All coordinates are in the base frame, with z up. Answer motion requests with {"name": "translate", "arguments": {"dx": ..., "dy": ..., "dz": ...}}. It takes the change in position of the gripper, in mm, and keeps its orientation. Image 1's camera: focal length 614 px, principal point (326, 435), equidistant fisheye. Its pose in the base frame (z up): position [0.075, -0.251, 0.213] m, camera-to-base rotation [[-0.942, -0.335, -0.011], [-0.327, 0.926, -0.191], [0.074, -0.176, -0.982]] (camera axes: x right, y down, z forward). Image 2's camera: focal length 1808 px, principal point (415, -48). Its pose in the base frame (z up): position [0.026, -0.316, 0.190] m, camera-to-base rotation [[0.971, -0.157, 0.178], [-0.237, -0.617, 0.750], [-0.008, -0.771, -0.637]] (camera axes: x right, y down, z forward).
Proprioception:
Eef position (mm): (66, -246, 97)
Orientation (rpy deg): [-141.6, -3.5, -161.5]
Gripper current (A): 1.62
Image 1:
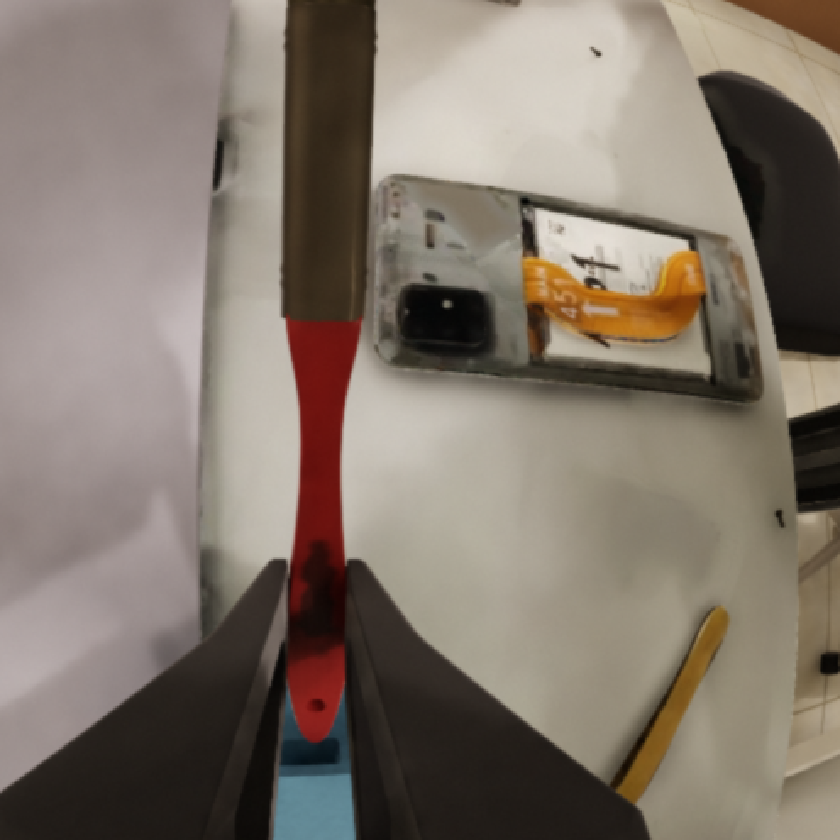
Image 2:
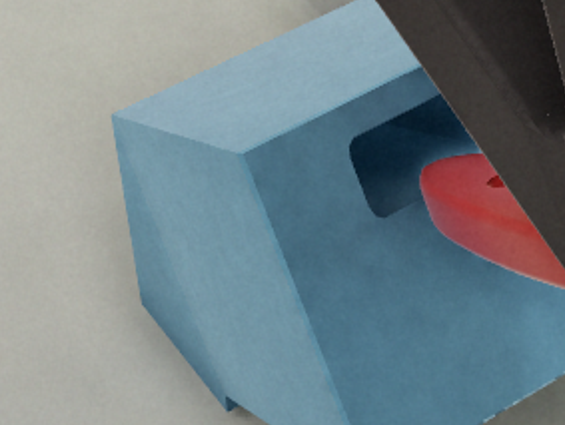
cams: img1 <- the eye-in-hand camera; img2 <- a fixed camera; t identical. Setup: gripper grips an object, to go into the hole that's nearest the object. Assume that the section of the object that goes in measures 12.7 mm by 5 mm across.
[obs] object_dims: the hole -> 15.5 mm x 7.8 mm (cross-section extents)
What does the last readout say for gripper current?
1.62 A
